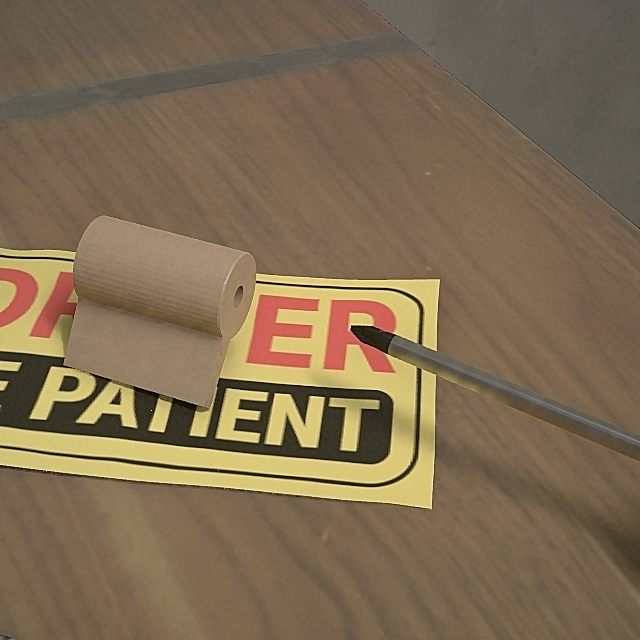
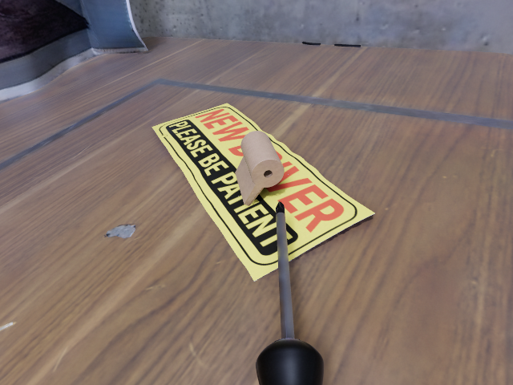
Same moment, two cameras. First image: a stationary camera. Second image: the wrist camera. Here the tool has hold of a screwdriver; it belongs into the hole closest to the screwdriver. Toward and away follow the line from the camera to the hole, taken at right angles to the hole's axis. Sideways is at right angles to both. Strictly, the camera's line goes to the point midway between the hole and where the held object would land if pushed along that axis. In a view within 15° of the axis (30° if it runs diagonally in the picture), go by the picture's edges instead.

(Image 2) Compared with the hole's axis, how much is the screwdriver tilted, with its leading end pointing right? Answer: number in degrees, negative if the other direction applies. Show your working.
Leading end at (279, 202)
50 mm back along its center line: (282, 258)
If it were straight, that would be at (303, 256)
The difference has a component of 19.1 px left
At about 1.78 px/mm, that's 19.1 / 1.78 = 10.7 mm
Its tail end leans asin(10.7 / 50) = 12° that way, so its leading end points right
So: 12
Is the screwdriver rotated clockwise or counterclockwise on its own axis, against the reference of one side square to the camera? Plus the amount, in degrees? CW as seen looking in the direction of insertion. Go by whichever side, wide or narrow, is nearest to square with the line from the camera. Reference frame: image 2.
Hard to tell from this view: somewhere between 31° clockwise and 6° counterclockwise. A closer look or another angle would help.
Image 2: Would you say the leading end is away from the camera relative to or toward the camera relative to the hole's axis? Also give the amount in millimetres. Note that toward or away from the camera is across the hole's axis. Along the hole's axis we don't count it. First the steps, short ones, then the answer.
Image 2: leading end at (279, 202), hole at (268, 173)
Image 1: leading end at (351, 327), hole at (238, 296)
Let g be the gap along the axis, d the offset away from image 2's camera, and s the offset to the right in image 2
s ≈ -0.2 mm
In image 2 it looks 20.6 mm out along the axis: 0.6 g + 0.8 d = 20.6
In image 1 it looks 32.6 mm out along the axis: 0.94 g + 0.26 d + 0.21 s = 32.6
Solving: g = 34.8 mm, d = -0.4 mm
So: Toward, 0.4 mm
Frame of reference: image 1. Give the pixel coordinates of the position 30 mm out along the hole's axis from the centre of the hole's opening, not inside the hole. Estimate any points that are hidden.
(335, 323)
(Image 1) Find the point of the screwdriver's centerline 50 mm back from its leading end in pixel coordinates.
(510, 394)
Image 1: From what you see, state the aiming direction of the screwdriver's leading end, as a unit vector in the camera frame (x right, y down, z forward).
[-0.82, -0.35, 0.45]
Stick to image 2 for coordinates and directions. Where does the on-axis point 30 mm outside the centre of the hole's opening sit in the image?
(278, 197)
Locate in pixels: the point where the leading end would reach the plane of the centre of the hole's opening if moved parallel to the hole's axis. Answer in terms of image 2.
(267, 173)
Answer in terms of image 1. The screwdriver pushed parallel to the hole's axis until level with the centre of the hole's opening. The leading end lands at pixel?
(238, 296)
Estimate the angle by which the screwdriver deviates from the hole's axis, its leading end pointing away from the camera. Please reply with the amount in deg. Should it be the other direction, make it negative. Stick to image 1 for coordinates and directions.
11
